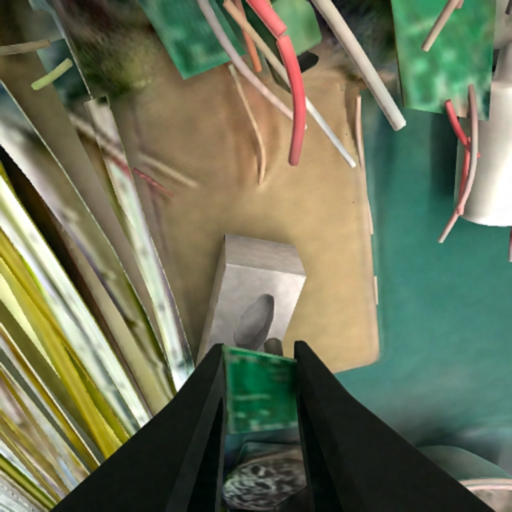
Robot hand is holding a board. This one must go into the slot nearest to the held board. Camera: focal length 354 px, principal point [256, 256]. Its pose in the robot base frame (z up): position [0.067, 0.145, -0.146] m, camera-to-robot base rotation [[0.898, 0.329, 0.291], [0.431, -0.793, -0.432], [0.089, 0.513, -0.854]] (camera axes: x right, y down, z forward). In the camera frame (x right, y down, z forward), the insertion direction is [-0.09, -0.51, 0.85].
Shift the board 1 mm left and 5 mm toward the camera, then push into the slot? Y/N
Yes. It's already straight, so go ahead.
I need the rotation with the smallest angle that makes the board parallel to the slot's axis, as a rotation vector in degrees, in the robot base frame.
[0, 1, 0]
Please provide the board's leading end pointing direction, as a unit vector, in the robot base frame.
[0.01, -0.01, -1.00]
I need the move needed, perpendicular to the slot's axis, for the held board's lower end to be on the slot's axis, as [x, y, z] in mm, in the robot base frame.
[-3.2, 4.2, 0.0]
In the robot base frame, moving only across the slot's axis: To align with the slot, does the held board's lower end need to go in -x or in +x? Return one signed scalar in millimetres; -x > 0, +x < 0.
3
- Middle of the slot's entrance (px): [252, 327]
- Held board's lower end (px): [259, 368]
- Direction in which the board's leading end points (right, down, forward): [-0.08, -0.50, 0.86]
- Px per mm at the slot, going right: 2.8
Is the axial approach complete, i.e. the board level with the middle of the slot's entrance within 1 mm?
No
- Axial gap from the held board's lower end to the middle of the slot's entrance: 14 mm
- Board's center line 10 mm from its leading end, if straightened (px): [262, 393]
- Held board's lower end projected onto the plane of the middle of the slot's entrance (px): [255, 338]
